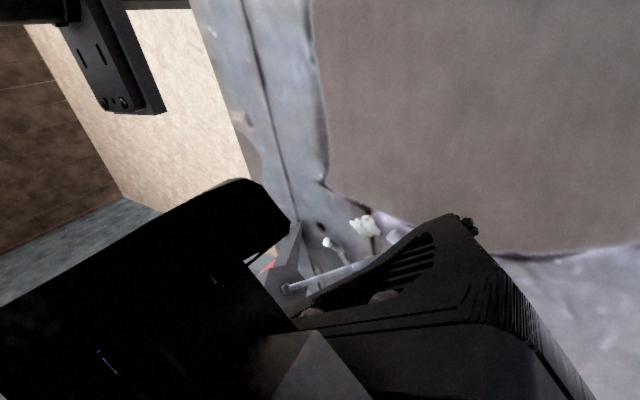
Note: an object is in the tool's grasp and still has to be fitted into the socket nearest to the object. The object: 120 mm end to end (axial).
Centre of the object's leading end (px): (286, 289)
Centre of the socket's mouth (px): (286, 289)
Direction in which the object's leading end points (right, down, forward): [-0.61, 0.40, 0.69]
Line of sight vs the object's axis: 33 degrees
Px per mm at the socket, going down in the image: 1.6
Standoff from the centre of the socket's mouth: 0.8 mm
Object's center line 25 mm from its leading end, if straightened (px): (305, 281)
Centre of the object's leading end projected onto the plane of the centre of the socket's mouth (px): (285, 289)
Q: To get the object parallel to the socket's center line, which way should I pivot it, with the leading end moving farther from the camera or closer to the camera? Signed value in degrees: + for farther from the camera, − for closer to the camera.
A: 4
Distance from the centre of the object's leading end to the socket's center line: 0.6 mm
